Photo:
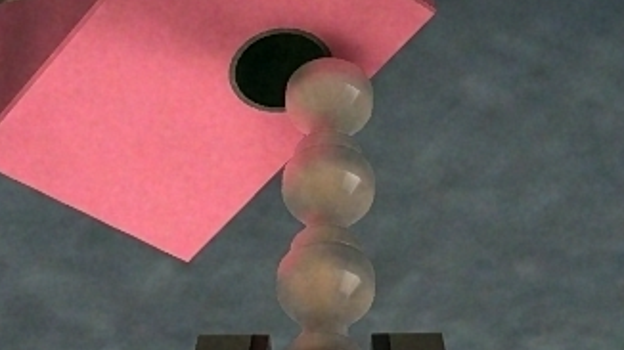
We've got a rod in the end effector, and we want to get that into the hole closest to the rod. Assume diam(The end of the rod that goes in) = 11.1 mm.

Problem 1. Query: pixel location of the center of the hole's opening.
(281, 71)
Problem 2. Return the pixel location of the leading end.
(329, 87)
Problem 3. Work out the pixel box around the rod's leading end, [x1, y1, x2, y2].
[286, 54, 372, 120]
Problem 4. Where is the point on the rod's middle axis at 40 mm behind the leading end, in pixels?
(324, 324)
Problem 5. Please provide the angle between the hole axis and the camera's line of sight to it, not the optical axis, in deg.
38°
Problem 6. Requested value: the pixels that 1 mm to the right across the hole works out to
7.9
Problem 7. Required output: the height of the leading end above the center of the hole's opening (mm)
3.6 mm
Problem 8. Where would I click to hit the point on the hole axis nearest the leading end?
(284, 88)
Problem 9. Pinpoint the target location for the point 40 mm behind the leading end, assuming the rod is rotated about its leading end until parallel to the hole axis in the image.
(378, 316)
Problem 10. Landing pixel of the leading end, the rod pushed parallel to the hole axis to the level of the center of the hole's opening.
(325, 70)
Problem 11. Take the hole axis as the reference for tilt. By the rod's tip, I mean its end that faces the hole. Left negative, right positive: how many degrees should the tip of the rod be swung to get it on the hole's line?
-8°
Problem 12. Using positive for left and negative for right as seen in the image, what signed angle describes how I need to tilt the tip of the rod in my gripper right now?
8°
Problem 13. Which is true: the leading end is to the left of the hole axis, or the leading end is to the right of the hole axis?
Right
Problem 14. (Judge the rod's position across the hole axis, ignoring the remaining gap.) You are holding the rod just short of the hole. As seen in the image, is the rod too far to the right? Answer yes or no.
Yes
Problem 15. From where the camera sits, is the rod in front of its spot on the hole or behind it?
behind
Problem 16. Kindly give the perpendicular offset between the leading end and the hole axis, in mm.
5.7 mm
